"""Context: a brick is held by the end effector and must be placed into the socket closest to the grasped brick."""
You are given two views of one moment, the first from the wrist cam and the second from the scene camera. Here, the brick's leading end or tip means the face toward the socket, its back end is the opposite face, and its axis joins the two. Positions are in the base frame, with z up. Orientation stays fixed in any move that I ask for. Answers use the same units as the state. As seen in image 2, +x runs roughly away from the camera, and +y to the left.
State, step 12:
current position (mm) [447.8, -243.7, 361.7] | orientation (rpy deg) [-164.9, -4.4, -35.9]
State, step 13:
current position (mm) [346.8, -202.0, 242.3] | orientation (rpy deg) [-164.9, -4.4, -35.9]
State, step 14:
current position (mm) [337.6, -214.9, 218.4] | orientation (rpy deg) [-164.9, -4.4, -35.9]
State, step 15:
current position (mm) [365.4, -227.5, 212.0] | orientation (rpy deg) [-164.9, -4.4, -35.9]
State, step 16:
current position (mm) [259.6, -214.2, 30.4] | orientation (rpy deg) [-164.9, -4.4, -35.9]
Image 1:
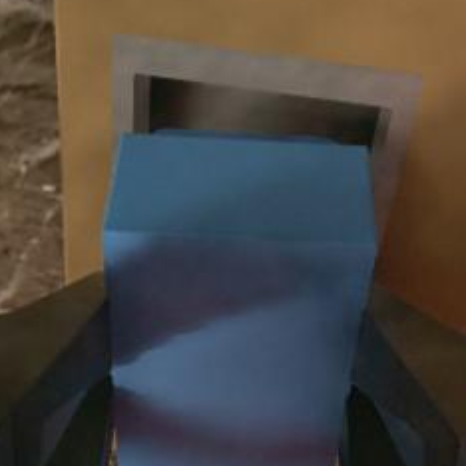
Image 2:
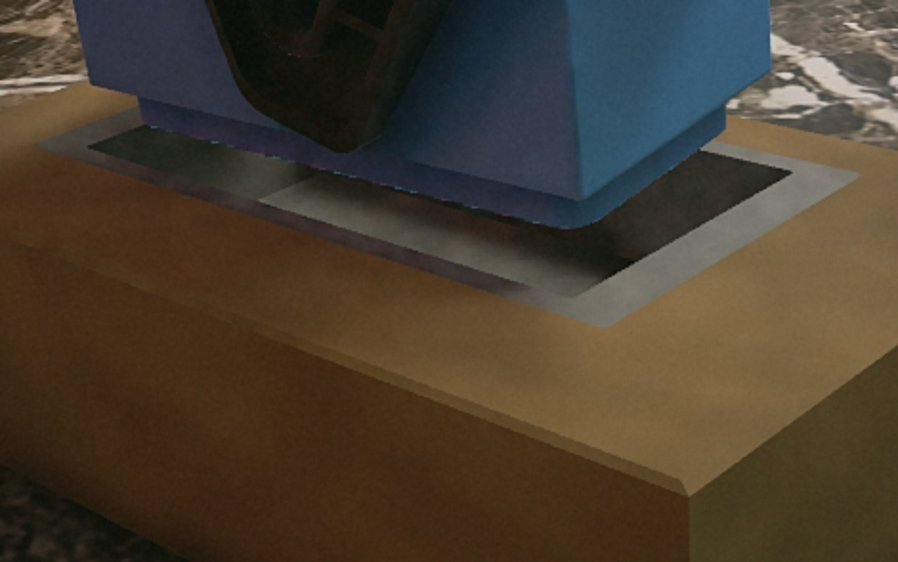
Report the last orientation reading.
[-164.9, -4.4, -35.9]

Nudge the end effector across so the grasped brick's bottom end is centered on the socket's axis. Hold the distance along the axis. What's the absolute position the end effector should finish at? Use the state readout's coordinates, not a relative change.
[259.4, -214.1, 30.4]

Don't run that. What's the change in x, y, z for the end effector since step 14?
[-78.0, 0.7, -188.0]
